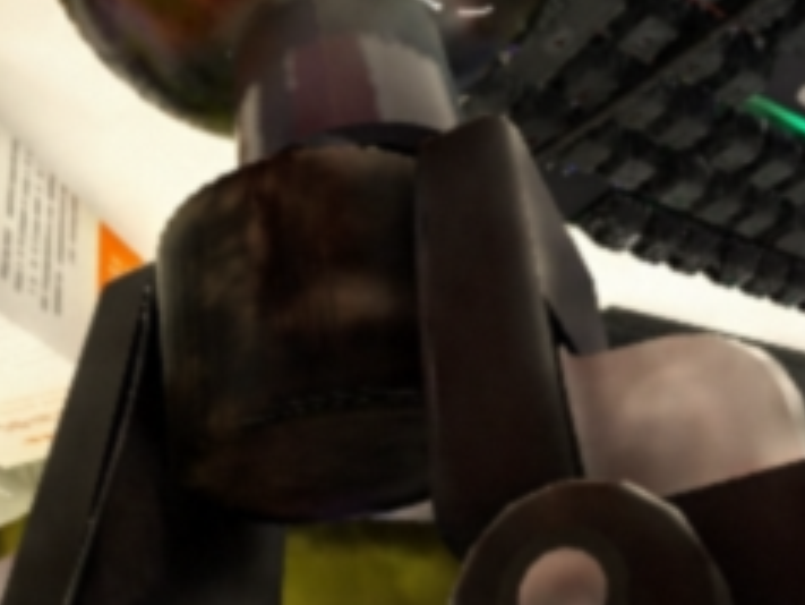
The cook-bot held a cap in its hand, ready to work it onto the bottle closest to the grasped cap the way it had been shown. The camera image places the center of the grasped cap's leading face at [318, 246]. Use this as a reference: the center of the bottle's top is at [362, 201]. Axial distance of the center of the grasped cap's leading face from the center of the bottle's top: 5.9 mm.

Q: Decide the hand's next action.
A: Move the cap 4.5 mm right and 2.9 mm farther from the camera. Then slide it straight on.
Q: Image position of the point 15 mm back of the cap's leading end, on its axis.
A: [341, 406]
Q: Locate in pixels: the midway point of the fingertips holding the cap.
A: [343, 268]
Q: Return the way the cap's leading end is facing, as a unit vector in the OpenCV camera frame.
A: [-0.17, -0.86, 0.48]
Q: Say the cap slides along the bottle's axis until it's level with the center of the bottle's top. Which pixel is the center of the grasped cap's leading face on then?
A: [310, 190]
